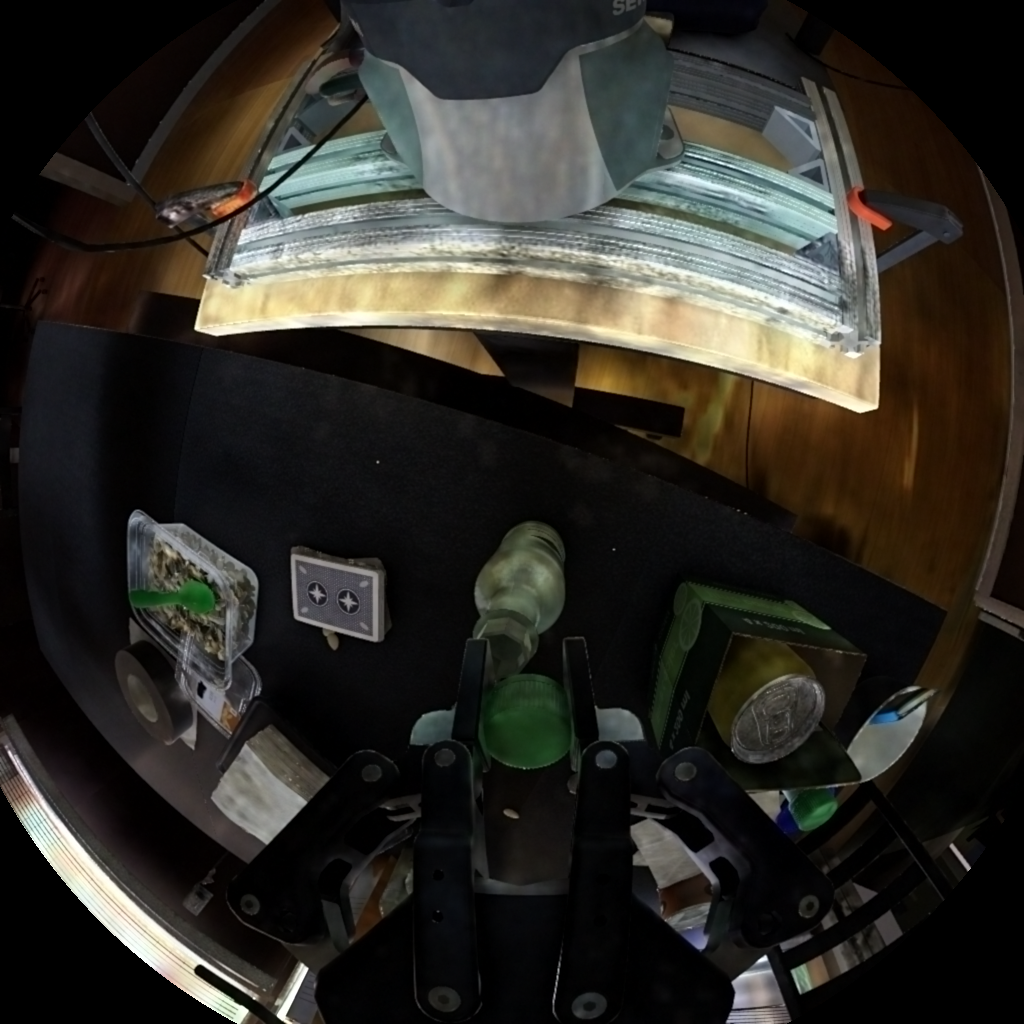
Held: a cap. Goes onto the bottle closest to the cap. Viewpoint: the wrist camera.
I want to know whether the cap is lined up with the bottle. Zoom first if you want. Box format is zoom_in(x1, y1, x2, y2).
zoom_in(450, 560, 650, 760)
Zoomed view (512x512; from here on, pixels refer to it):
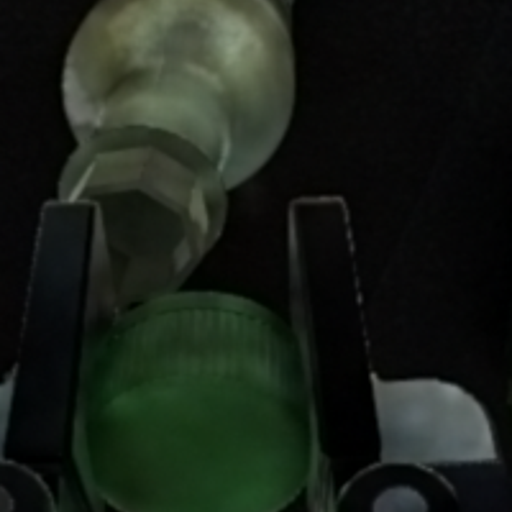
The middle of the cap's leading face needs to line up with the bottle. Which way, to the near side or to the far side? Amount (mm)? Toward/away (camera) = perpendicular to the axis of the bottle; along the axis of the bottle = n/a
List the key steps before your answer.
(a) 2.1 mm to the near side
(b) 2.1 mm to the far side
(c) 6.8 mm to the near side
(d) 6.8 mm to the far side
Leading end at (201, 377), bottle at (127, 243)
Gap along the axis ≈ 25.0 mm
Pushed straight on, it lands at (216, 276)
Its miss has a component of 12.6 px to the far side
Scale that way ≈ 5.94 px/mm
Offset = 12.6 / 5.94 = 2.1 mm
=> a
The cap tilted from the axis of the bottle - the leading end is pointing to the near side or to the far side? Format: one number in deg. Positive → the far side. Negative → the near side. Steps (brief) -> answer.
If it were straight, the cap would be seen about 36° from end-on
It's seen about 38° from end-on
Its back end leans 38 - 36 = 2° to the far side, so its leading end points to the near side
=> -2
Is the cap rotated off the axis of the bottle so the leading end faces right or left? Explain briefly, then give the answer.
Leading end at (201, 377)
10 mm back along its center line: (198, 429)
If it were straight, that would be at (193, 426)
The difference has a component of 6.4 px right
At about 8.81 px/mm, that's 6.4 / 8.81 = 0.7 mm
Its back end leans asin(0.7 / 10) = 4° that way, so its leading end points left
=> Left
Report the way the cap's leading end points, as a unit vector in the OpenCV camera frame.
[0.06, -0.18, 0.98]
